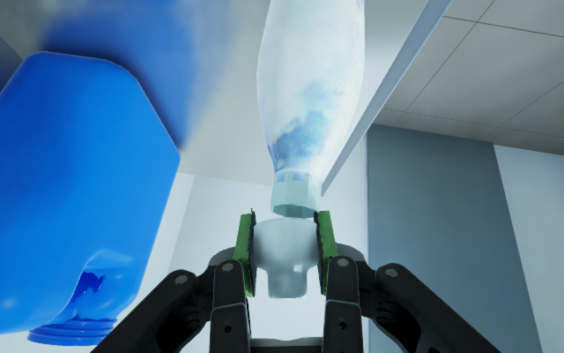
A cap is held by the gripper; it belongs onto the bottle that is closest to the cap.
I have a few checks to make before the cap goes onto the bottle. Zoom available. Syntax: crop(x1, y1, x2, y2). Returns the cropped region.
crop(210, 190, 370, 350)
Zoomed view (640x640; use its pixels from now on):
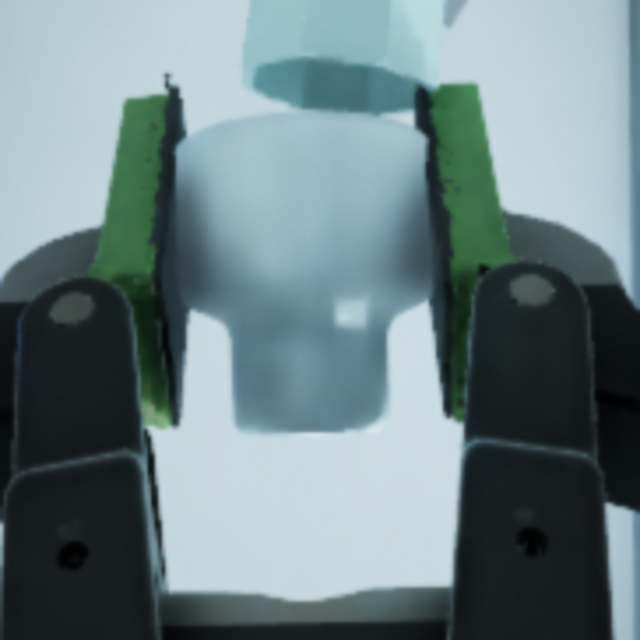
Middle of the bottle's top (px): [337, 88]
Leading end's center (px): [302, 143]
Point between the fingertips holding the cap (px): [303, 139]
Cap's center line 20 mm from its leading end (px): [307, 297]
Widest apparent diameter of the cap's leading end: 254 px
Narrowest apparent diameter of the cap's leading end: 67 px
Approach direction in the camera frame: [0.12, -0.90, 0.42]
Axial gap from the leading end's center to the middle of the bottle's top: 9.3 mm
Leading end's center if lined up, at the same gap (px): [330, 153]
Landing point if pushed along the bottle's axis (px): [310, 78]
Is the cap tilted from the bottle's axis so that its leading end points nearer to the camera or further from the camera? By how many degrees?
0 deg
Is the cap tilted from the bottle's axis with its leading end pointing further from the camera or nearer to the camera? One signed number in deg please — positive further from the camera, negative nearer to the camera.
0
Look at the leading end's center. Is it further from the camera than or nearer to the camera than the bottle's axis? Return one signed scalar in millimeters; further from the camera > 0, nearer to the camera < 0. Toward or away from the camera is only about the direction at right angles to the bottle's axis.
-3.2
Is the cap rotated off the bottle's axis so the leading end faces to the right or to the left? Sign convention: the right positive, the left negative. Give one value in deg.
-9
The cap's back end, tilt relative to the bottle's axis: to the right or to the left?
Right
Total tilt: 9 deg
